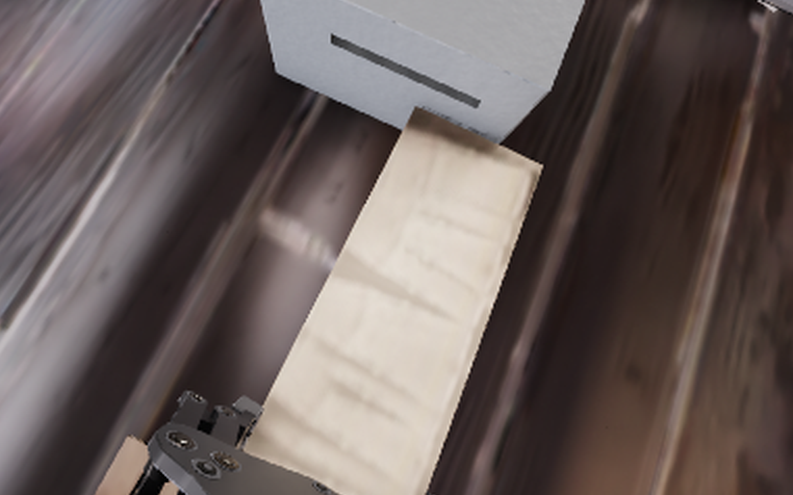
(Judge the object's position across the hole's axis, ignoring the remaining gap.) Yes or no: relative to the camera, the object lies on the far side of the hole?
Yes
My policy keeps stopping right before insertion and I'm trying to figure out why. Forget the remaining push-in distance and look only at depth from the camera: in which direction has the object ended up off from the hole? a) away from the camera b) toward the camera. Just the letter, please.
a
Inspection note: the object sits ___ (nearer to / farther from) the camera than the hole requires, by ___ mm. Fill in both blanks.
Farther from, 22.3 mm
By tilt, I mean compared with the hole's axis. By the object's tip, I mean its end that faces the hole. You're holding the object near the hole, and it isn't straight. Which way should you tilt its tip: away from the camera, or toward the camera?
toward
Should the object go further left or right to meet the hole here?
left
